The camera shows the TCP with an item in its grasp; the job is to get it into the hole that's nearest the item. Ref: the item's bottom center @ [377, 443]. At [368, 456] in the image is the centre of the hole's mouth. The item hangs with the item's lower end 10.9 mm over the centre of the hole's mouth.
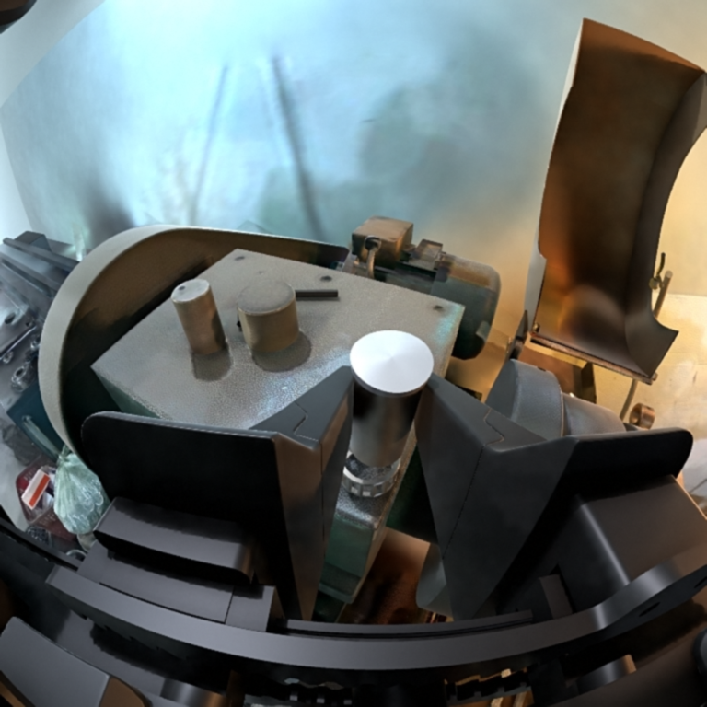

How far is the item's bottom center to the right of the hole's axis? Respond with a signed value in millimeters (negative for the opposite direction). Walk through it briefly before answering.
Bottom at [377, 443], hole at [368, 456]
Gap along the axis ≈ 10.9 mm
Pushed straight in, it lands at [375, 457]
Its miss has a component of 6.5 px to the right
Scale that way ≈ 2.59 px/mm
Offset = 6.5 / 2.59 = 2.5 mm
Answer: 2.5
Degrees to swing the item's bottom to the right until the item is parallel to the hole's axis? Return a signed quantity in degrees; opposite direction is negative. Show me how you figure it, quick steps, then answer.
Bottom at [377, 443]
30 mm back along its center line: [385, 394]
If it were straight, that would be at [383, 390]
The difference has a component of 2.4 px to the right
At about 3.42 px/mm, that's 2.4 / 3.42 = 0.7 mm
Its tail end leans asin(0.7 / 30) = 1° that way, so its bottom points to the left
Answer: 1
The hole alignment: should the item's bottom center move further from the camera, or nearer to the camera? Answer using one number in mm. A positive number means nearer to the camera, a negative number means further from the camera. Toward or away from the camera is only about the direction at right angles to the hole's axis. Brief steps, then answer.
Bottom at [377, 443], hole at [368, 456]
Gap along the axis ≈ 10.9 mm
Pushed straight in, it lands at [375, 457]
Its miss has a component of 0.1 px nearer to the camera
Scale that way ≈ 2.24 px/mm
Offset = 0.1 / 2.24 = 0.0 mm
Answer: 0.0
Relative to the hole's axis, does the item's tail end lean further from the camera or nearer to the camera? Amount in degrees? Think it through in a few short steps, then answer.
Bottom at [377, 443]
30 mm back along its center line: [385, 394]
If it were straight, that would be at [383, 390]
The difference has a component of 3.0 px nearer to the camera
At about 2.65 px/mm, that's 3.0 / 2.65 = 1.1 mm
Its tail end leans asin(1.1 / 30) = 2° that way, so its bottom points further from the camera
Answer: Nearer, 2 degrees
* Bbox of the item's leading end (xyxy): [349, 420, 404, 467]
